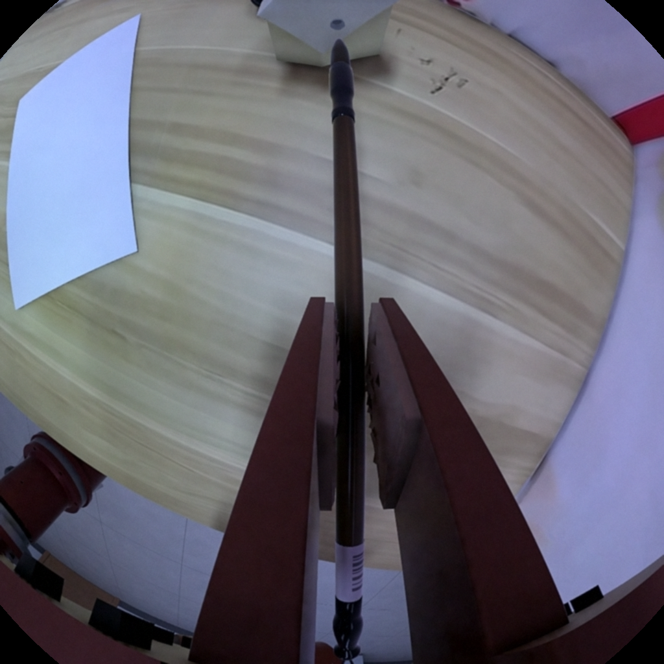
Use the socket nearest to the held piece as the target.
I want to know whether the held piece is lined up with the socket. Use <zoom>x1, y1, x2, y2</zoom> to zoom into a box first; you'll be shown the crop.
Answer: <zoom>290, 0, 390, 100</zoom>
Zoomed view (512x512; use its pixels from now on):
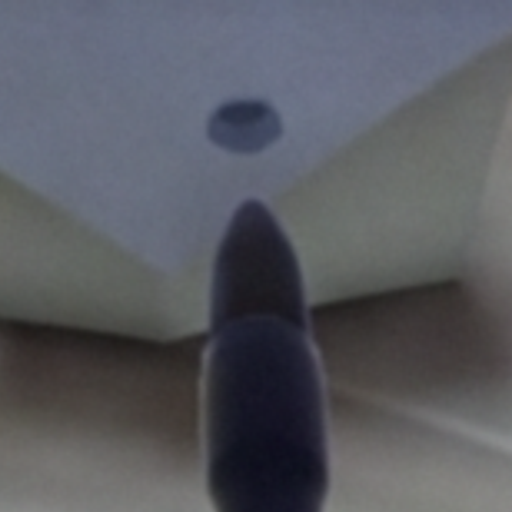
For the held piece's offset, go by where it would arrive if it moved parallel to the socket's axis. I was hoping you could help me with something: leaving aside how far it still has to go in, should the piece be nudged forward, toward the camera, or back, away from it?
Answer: back
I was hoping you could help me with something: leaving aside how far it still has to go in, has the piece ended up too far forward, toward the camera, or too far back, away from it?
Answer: forward
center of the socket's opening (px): (244, 125)
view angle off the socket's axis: 24°
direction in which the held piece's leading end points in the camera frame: [-0.01, -0.99, 0.14]
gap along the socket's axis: 28.1 mm
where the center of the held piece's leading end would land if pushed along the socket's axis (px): (235, 104)
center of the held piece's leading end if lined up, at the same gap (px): (261, 221)
